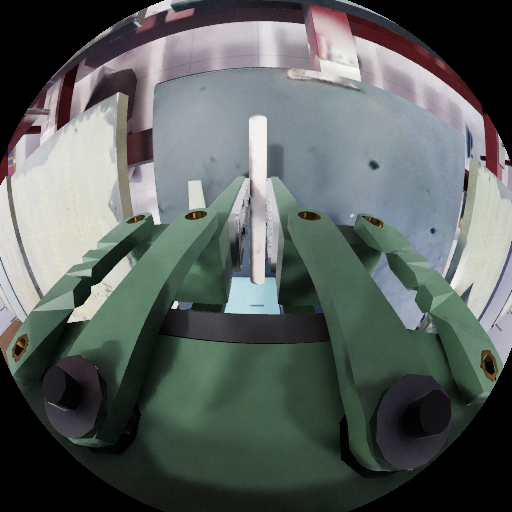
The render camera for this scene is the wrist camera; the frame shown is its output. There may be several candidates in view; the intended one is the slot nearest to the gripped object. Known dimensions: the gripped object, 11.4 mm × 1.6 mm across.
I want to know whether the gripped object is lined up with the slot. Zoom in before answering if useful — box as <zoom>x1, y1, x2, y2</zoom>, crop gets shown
<zoom>200, 240, 300, 340</zoom>
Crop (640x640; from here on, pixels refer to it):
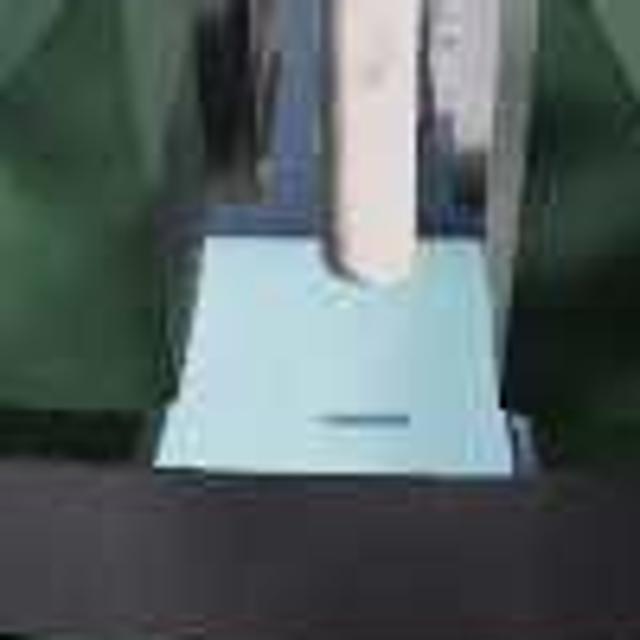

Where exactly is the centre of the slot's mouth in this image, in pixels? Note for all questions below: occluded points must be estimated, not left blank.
x=362, y=419

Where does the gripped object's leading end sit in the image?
x=366, y=283

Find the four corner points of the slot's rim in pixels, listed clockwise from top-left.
x=317, y=412, x=408, y=413, x=408, y=426, x=316, y=425

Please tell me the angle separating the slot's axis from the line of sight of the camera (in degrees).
50°

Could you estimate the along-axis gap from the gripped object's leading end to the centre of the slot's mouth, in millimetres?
25.2 mm

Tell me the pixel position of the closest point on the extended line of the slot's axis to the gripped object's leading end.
x=361, y=269

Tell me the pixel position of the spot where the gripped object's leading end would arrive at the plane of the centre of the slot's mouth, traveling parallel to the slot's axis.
x=367, y=435

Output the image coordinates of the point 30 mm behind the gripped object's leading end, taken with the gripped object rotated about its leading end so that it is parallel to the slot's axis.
x=365, y=63

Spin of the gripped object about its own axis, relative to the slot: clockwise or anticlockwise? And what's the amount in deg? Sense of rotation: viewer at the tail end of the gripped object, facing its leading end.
Unclear from this view: probably between 15° clockwise and 13° anticlockwise. A closer look or another angle would help.

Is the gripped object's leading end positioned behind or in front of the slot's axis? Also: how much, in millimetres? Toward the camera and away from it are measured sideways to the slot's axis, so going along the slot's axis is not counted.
in front, 3.4 mm

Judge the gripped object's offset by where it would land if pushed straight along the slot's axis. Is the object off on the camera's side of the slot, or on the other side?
the camera's side

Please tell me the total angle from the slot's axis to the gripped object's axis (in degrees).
0°
